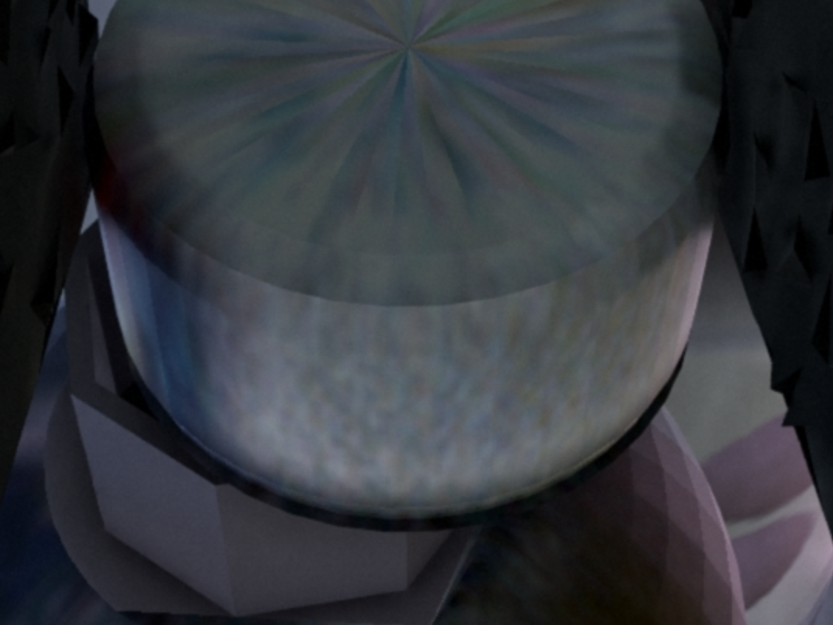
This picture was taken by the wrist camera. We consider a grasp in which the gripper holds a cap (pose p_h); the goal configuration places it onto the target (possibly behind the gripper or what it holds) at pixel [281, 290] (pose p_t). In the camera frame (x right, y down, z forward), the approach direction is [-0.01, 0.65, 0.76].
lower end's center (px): (406, 282)
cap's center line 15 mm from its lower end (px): (404, 95)
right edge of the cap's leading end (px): (689, 268)
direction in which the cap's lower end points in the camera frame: [0.00, 0.65, 0.76]
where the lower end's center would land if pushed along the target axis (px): (406, 313)
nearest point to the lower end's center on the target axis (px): (278, 260)
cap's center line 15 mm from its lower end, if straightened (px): (405, 95)
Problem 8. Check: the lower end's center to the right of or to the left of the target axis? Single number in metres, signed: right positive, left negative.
0.0071
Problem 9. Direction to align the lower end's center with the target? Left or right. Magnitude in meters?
left, 0.0071 m
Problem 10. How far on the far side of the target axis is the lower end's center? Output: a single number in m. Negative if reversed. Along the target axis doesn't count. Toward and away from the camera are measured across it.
-0.0021
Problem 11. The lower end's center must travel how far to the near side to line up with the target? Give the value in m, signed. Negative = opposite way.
-0.0021
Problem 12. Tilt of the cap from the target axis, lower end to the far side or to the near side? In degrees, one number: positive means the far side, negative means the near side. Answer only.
0
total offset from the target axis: 0.0074 m
